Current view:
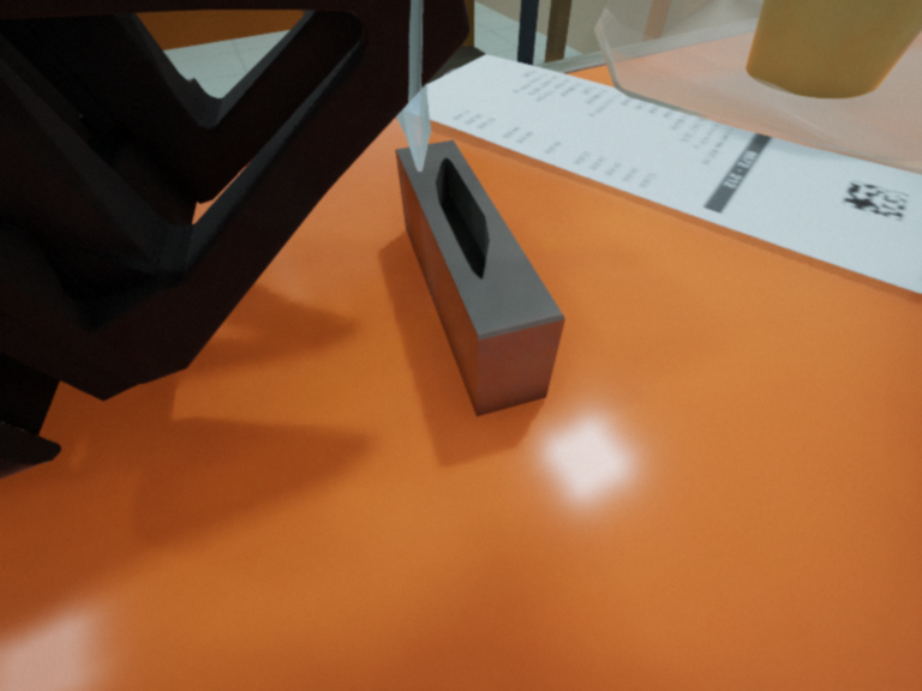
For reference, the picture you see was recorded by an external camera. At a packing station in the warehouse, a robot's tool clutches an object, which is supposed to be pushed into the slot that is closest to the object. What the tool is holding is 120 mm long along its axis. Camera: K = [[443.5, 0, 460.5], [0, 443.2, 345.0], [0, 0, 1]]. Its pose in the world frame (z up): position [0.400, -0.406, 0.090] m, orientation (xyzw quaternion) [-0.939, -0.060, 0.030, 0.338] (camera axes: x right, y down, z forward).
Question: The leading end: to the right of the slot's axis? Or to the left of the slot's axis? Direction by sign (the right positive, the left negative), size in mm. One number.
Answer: -11.3
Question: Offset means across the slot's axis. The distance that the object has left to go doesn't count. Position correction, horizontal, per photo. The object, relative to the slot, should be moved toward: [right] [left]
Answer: Right
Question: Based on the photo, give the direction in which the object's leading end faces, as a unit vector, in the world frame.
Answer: [-0.05, 0.00, -1.00]
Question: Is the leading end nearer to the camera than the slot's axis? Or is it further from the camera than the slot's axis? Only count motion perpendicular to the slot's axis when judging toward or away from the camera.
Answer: further
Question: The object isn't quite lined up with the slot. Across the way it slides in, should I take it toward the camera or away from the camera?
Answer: toward
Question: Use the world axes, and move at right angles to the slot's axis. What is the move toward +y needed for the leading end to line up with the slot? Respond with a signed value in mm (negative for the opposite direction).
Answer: 1.3
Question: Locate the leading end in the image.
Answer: (404, 114)
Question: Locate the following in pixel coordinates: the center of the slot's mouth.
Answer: (461, 209)
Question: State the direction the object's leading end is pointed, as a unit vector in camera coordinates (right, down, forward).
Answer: [-0.03, 0.63, 0.77]
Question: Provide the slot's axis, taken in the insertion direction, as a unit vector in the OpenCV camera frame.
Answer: [0.02, 0.64, 0.77]
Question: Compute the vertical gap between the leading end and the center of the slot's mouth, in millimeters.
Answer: 22.3
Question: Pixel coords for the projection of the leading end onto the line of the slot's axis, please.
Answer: (460, 114)
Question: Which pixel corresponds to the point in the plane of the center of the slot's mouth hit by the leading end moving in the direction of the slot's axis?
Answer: (415, 209)
